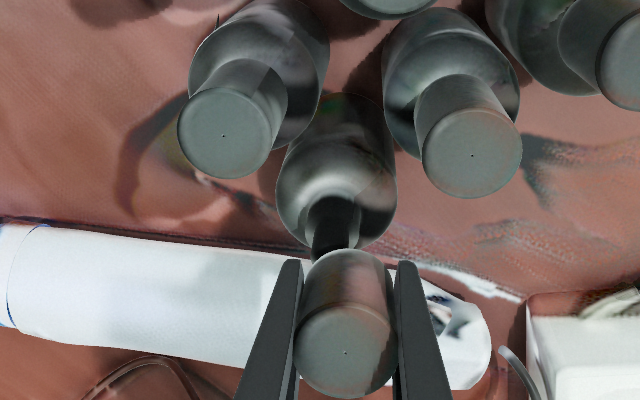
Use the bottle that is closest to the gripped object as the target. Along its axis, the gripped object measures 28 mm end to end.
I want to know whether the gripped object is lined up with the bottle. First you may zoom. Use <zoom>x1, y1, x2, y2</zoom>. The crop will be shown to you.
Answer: <zoom>220, 150, 470, 400</zoom>
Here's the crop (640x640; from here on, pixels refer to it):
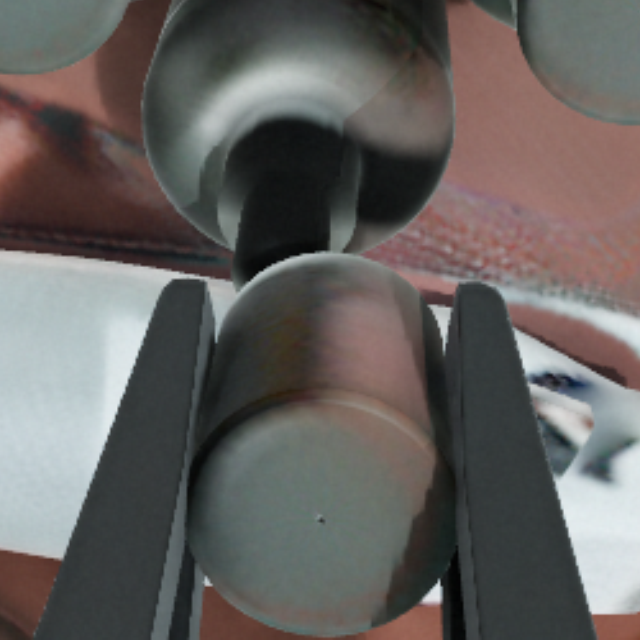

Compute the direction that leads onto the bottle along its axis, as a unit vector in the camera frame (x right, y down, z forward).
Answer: [0.08, -0.44, 0.90]

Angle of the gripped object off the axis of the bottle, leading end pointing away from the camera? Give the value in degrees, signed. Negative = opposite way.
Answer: 9

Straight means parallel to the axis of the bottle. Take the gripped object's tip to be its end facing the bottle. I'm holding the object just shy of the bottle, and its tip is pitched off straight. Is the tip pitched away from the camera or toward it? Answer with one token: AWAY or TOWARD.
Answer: AWAY

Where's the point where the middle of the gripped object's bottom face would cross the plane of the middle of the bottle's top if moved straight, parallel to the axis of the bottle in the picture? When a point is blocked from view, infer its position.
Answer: (331, 322)

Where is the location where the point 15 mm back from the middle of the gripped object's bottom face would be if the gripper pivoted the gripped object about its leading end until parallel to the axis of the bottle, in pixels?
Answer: (324, 458)

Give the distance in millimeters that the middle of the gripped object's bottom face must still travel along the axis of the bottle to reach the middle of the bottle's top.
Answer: 5 mm

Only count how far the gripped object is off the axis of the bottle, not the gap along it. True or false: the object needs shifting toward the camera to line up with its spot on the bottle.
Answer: True

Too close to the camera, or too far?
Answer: Too far.

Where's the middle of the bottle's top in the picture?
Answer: (279, 275)

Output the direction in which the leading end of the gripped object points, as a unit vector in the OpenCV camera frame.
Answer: [0.07, -0.29, 0.95]

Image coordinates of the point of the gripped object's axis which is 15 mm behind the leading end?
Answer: (325, 434)
